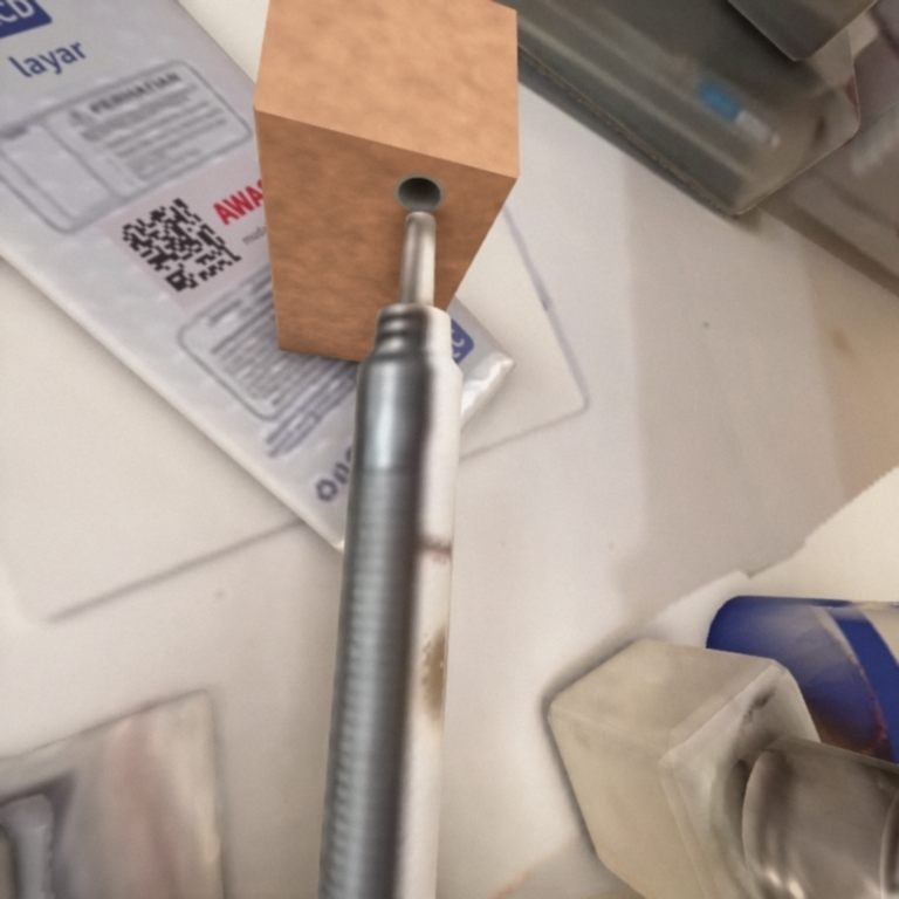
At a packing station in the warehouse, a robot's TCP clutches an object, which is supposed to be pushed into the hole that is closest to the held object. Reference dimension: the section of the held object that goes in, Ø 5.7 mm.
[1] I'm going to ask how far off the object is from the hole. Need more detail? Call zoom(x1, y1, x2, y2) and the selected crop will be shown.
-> zoom(300, 130, 560, 390)
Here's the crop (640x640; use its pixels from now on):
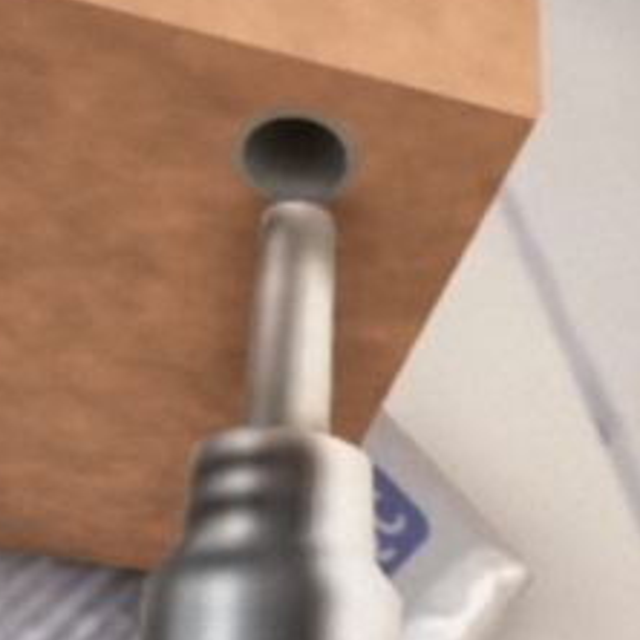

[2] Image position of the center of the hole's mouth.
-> [295, 158]

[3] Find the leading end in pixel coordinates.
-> [298, 223]

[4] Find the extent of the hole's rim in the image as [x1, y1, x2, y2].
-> [242, 117, 347, 197]

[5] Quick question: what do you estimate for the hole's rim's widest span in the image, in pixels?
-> 105 px

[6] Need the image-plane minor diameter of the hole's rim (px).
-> 79 px

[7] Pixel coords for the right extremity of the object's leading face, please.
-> [335, 227]

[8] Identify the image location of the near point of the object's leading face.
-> [299, 201]

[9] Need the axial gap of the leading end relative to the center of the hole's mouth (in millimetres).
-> 1.1 mm

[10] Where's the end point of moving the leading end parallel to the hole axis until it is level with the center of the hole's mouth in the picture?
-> [299, 209]

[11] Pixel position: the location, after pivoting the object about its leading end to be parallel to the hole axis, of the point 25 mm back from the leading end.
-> [284, 558]

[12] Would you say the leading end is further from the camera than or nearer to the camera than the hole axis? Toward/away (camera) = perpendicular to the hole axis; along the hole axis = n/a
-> further

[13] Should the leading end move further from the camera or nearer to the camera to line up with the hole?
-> nearer

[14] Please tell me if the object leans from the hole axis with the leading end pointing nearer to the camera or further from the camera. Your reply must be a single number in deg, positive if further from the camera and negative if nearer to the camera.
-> -8.5

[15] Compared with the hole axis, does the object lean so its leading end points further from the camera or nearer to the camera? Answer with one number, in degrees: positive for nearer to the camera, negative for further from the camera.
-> 8.5
